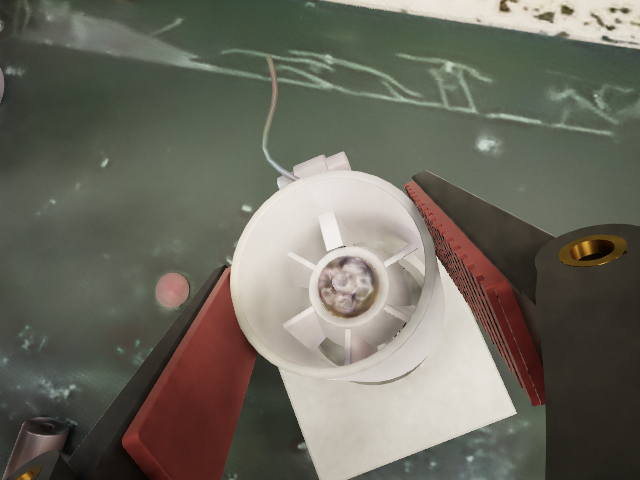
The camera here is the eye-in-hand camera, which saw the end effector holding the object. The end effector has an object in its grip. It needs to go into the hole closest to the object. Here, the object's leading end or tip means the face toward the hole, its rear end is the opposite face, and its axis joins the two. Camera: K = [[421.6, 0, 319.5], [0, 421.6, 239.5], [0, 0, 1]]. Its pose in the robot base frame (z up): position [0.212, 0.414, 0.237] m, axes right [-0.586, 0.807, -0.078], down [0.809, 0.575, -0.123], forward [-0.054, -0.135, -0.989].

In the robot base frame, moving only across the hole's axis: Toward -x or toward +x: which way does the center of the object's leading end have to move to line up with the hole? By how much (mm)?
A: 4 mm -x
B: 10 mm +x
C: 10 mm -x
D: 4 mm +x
D

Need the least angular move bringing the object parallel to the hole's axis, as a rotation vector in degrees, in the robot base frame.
[-19, 2, 0]

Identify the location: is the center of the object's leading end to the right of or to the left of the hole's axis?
left

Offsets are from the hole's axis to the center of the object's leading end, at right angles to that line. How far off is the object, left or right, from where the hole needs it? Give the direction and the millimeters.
1 mm left

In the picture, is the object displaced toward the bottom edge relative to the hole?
No

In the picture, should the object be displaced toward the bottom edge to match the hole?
Yes

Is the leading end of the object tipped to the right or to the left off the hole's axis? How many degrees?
right, 14°

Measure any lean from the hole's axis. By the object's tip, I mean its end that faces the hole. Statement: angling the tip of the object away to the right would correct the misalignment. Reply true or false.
false

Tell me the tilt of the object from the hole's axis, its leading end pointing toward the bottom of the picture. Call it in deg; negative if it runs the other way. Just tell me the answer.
12

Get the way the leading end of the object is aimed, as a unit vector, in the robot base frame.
[0.03, 0.32, -0.95]
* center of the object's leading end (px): (368, 304)
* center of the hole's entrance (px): (370, 316)
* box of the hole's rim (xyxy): [304, 249, 438, 385]
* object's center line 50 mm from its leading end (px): (330, 270)
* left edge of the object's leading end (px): (300, 307)
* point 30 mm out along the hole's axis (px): (373, 320)
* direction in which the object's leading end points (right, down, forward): [0.32, 0.32, 0.89]
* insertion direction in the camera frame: [0.08, 0.12, 0.99]

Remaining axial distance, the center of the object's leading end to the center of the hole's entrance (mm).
Unclear when looking along the axis: about 15 to 34 mm. A side view would settle it.
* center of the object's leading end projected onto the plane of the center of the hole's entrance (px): (367, 303)
